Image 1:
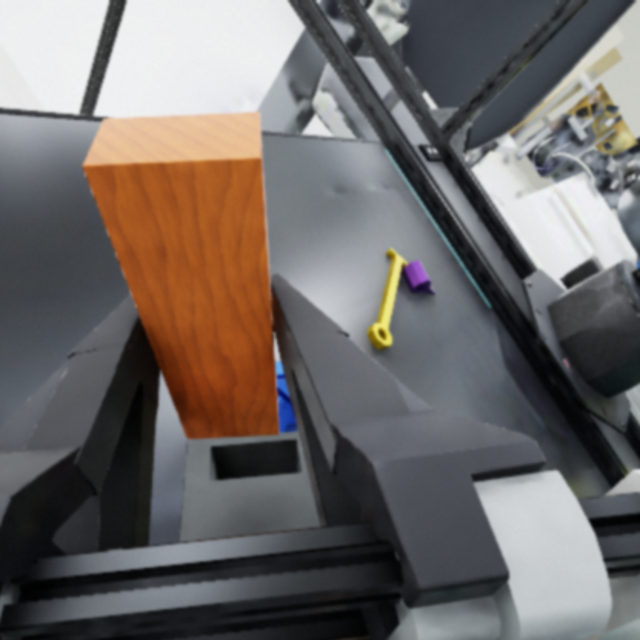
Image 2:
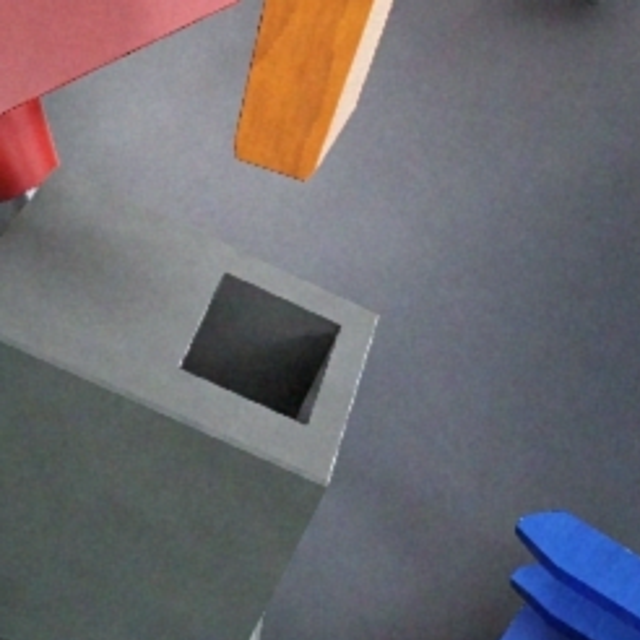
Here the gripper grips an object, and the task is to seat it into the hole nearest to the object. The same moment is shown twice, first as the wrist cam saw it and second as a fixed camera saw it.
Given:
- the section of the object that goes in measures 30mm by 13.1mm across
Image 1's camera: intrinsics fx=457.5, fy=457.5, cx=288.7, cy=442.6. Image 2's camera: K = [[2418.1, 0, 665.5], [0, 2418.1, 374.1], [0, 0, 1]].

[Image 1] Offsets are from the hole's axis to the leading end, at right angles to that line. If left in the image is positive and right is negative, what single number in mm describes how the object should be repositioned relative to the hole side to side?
-5.8 mm

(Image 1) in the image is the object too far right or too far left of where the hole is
too far left

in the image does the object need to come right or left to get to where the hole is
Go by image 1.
right

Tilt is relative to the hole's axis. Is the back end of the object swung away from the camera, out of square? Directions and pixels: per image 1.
No

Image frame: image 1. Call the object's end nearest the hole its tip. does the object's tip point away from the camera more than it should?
yes

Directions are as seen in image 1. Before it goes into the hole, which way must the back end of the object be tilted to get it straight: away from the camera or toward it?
The back end must be tilted 9° away from the camera.

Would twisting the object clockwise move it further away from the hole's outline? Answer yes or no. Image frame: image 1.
Yes

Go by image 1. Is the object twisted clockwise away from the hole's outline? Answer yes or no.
Yes

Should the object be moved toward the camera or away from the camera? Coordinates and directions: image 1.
away from the camera
